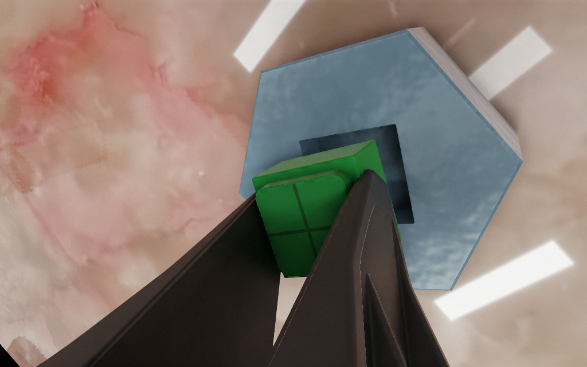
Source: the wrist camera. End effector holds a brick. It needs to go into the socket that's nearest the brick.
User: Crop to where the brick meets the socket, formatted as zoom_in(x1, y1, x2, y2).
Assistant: zoom_in(230, 60, 450, 280)
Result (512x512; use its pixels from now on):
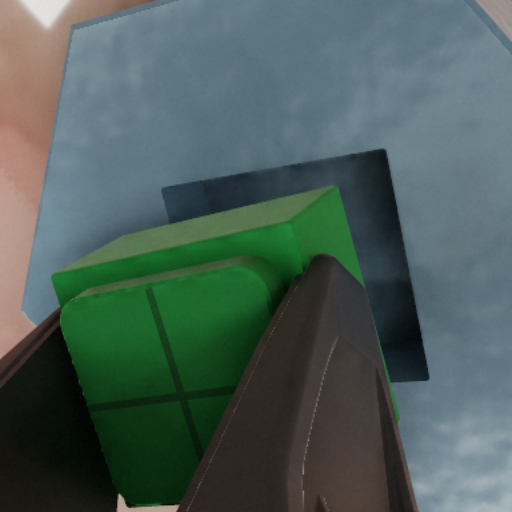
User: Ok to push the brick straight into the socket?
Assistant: Not yet. Swing the brick's rear end 3.1° down in the image, pivoting on its leading end. Turn it 4.3° clockwise, as seen from its rear end. Shift the brick 2 mm right and 3 mm up in the image. Then slide it straight in.
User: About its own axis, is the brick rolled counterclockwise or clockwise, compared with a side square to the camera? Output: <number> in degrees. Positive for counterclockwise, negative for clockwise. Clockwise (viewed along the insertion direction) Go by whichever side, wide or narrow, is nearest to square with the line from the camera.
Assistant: -31.9
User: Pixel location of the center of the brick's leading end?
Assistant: (255, 324)
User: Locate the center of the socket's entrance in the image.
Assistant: (291, 281)
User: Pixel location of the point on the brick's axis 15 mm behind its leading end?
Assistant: (213, 366)
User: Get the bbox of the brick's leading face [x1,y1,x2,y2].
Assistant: [120, 183, 401, 443]
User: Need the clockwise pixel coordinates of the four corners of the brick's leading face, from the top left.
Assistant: (120, 235), (337, 183), (401, 421), (186, 443)
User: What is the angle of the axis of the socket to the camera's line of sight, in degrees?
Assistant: 26.7
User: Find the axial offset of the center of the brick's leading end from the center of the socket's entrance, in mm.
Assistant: 10
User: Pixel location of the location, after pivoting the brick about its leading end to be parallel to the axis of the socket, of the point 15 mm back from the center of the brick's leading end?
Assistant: (215, 373)
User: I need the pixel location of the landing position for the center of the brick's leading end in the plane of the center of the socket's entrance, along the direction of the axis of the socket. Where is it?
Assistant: (277, 298)
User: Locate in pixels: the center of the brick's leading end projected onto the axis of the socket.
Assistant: (270, 307)
